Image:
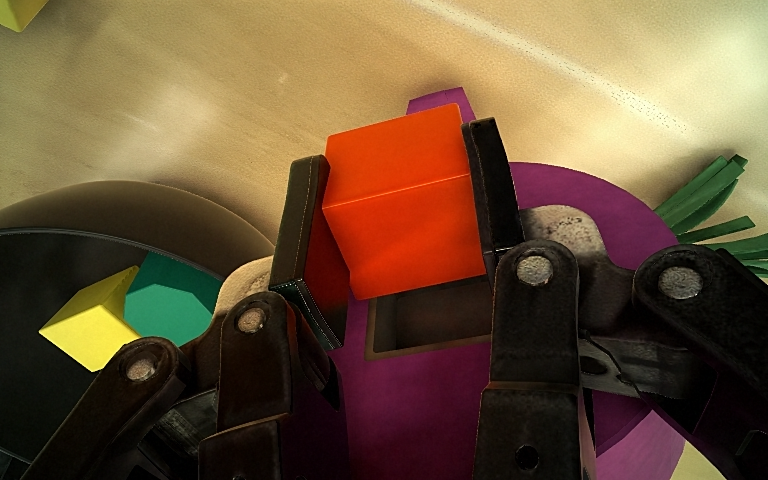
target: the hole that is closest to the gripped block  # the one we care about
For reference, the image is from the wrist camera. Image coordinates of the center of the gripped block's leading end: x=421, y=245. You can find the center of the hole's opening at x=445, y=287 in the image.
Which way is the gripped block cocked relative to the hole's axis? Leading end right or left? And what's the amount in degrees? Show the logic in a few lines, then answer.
Leading end at x=421, y=245
20 mm back along its center line: x=400, y=178
If it were straight, that would be at x=398, y=179
The difference has a component of 1.8 px right
At about 4.44 px/mm, that's 1.8 / 4.44 = 0.4 mm
Its tail end leans asin(0.4 / 20) = 1° that way, so its leading end points left
=> left, 1 degree
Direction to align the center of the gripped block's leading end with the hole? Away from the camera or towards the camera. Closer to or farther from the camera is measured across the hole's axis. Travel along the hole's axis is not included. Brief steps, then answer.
Leading end at x=421, y=245, hole at x=445, y=287
Gap along the axis ≈ 6.7 mm
Pushed straight in, it lands at x=428, y=264
Its miss has a component of 27.1 px away from the camera
Scale that way ≈ 2.71 px/mm
Offset = 27.1 / 2.71 = 10.0 mm
=> towards
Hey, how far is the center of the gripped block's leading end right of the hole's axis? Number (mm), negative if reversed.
-2.1
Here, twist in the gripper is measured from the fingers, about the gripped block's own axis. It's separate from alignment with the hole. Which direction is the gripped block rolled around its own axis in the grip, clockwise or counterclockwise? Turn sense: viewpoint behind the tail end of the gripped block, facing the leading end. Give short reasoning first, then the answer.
Across its leading end, its midline runs from x=358, y=259 to x=486, y=230
Square in the fingers, that would run from x=358, y=256 to x=487, y=232
So it's rolled about 3° counterclockwise
=> counterclockwise
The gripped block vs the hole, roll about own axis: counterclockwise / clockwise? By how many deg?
counterclockwise, 3 degrees
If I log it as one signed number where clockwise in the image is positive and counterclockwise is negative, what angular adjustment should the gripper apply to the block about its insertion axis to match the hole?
3°
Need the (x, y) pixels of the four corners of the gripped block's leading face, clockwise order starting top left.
x=360, y=221, x=478, y=194, x=496, y=273, x=356, y=303
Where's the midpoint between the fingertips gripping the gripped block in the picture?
x=401, y=172
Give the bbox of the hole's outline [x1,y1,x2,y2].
[372, 229, 527, 353]
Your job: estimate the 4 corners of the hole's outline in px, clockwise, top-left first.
x=380, y=255, x=508, y=229, x=527, y=328, x=372, y=353
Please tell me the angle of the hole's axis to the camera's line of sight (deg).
47 degrees
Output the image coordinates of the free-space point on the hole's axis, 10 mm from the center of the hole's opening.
x=434, y=257
